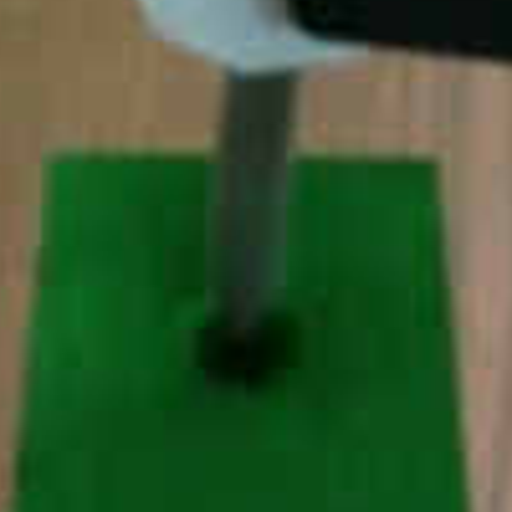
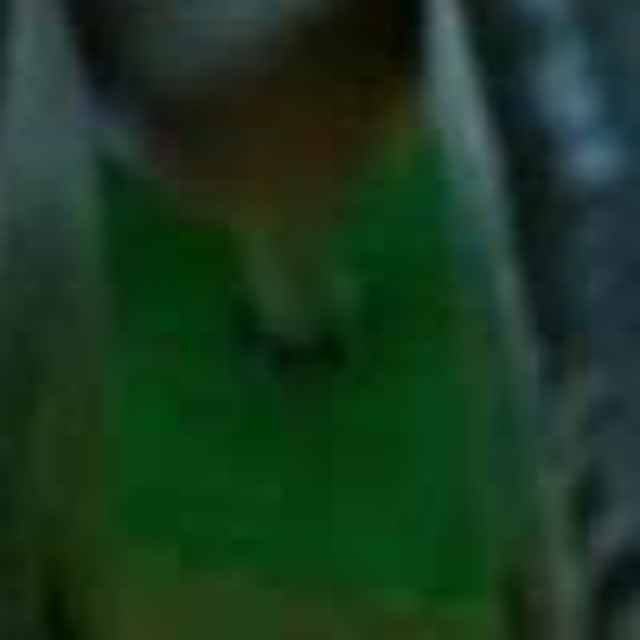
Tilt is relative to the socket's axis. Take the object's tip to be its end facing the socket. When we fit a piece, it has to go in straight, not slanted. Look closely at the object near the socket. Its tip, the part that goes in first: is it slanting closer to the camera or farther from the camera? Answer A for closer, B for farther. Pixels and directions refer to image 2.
B
